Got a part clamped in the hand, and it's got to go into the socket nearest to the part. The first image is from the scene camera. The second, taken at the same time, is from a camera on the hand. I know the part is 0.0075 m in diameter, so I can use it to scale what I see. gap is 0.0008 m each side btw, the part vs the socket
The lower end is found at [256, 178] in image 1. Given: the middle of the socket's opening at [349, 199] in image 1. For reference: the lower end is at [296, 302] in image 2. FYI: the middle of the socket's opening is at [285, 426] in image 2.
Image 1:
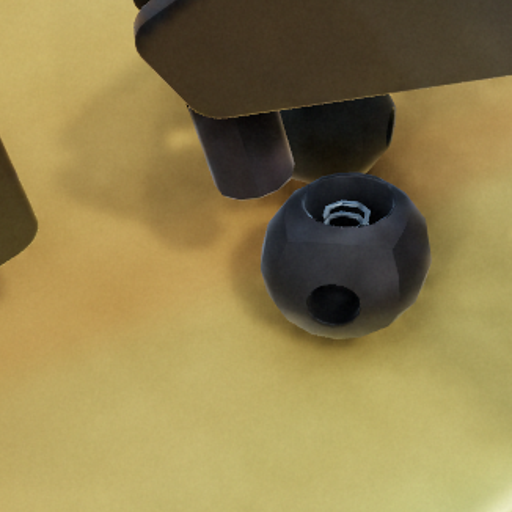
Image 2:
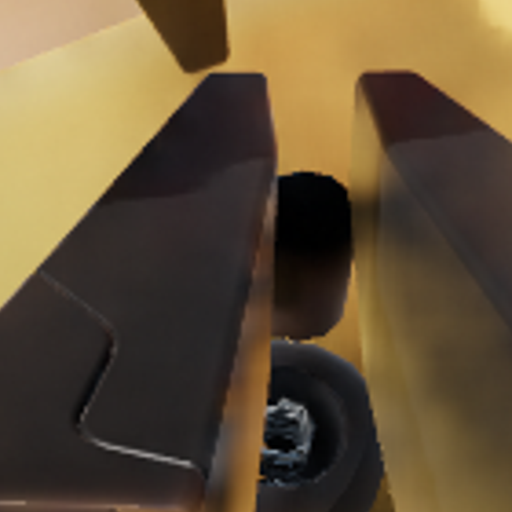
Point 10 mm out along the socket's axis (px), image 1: [352, 120]
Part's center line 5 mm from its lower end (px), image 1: [243, 138]
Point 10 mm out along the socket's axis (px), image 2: [291, 394]
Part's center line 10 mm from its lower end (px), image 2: [304, 230]
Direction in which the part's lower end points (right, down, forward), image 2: [0.01, 0.70, 0.71]
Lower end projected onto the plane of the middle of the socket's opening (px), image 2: [294, 315]
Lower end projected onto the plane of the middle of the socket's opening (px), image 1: [257, 205]
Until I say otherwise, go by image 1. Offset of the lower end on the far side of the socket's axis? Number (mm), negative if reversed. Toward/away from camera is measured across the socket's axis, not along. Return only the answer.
-0.5
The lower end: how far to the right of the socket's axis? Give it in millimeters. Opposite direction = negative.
-9.2
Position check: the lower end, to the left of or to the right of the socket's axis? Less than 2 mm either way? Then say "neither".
Left
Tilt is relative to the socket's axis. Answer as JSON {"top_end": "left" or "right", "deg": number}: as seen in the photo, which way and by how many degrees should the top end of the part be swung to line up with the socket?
{"top_end": "right", "deg": 13.0}
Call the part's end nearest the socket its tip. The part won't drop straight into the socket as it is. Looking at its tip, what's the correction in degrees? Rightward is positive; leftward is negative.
-13.0°
